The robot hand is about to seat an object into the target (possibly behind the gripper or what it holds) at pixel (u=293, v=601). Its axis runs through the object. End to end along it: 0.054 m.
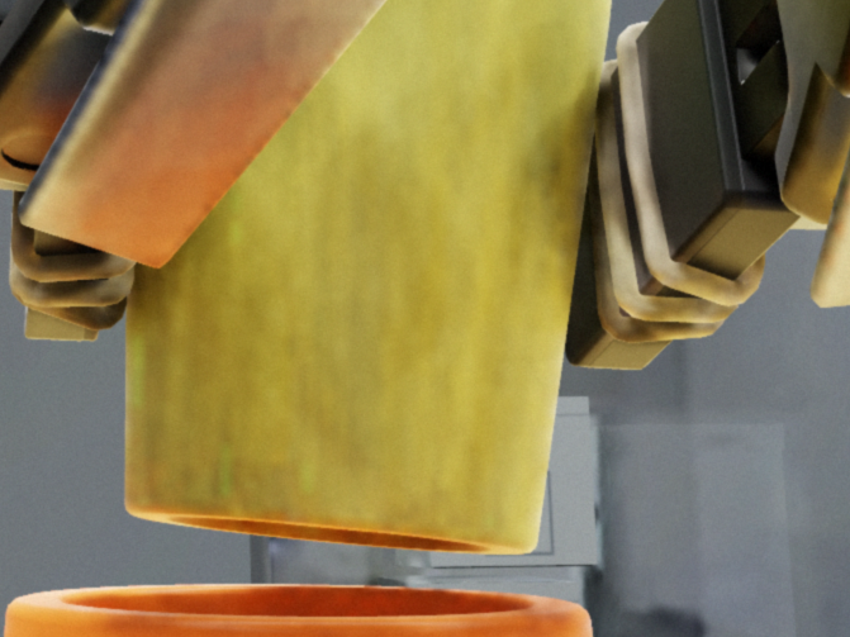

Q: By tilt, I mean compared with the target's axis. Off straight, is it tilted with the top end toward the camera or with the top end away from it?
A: Top away
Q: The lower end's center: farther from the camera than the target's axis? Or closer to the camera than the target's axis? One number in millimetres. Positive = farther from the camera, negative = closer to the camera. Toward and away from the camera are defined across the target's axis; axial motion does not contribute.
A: 4.3
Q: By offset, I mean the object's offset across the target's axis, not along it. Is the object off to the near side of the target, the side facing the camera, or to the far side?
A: far
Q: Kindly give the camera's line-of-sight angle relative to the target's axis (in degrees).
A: 86
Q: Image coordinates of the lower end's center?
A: (326, 535)
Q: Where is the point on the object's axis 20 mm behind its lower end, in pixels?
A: (342, 313)
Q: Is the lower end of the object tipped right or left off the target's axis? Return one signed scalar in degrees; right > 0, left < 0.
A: -6
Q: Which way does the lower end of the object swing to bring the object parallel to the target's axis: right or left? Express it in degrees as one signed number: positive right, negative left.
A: 6
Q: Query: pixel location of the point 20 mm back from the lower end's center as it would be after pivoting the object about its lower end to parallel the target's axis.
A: (320, 311)
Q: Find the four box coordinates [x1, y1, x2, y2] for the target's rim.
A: [69, 588, 527, 618]
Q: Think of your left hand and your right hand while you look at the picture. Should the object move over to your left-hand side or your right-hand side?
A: It should move over to the left-hand side.
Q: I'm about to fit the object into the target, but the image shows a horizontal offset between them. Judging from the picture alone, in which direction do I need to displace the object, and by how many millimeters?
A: Left, 3.0 mm.
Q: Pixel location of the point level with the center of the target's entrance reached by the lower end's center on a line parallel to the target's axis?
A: (328, 598)
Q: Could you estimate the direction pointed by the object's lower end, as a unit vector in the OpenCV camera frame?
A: [-0.10, 0.97, -0.20]
